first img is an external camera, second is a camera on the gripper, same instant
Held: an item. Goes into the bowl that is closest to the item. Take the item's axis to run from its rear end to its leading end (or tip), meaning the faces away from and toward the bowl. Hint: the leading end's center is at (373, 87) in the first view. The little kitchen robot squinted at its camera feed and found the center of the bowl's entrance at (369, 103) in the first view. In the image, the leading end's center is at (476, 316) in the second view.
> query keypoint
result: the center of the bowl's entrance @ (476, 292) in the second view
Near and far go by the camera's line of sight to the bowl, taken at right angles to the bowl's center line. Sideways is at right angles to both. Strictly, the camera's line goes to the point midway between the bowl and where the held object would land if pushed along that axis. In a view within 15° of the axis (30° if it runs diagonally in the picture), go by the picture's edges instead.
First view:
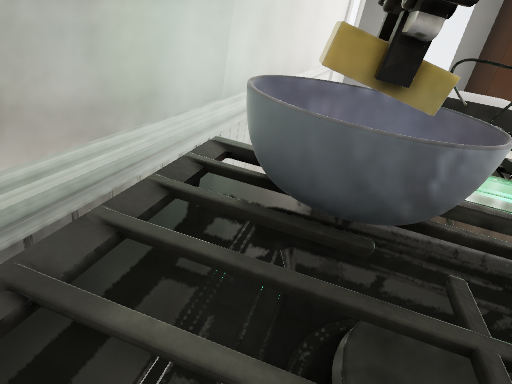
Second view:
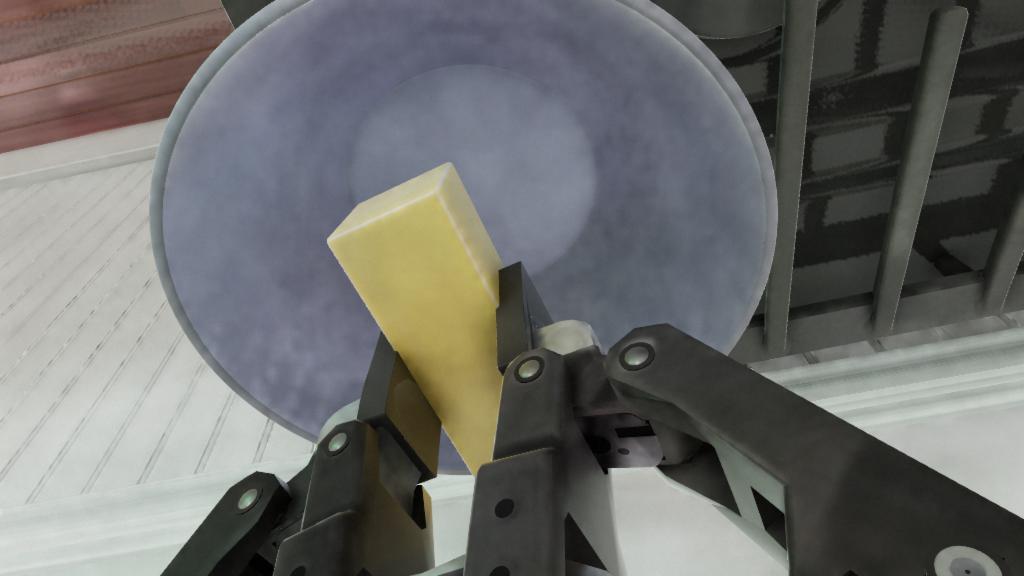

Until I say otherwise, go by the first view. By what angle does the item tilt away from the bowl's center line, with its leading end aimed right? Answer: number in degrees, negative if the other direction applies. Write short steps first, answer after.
Leading end at (373, 87)
10 mm back along its center line: (382, 73)
If it were straight, that would be at (378, 72)
The difference has a component of 3.6 px right
At about 1.58 px/mm, that's 3.6 / 1.58 = 2.3 mm
Its rear end leans asin(2.3 / 10) = 13° that way, so its leading end points left
So: -13
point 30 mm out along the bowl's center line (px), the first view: (384, 56)
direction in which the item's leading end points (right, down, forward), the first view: [-0.38, 0.80, 0.47]
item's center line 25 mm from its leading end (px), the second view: (469, 365)
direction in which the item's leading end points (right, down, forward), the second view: [0.00, -0.41, 0.91]
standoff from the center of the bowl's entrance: 10.1 mm
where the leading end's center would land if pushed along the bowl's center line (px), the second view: (476, 293)
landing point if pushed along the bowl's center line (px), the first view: (369, 102)
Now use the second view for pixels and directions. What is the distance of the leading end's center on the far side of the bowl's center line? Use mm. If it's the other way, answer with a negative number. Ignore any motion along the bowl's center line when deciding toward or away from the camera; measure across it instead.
+0.4
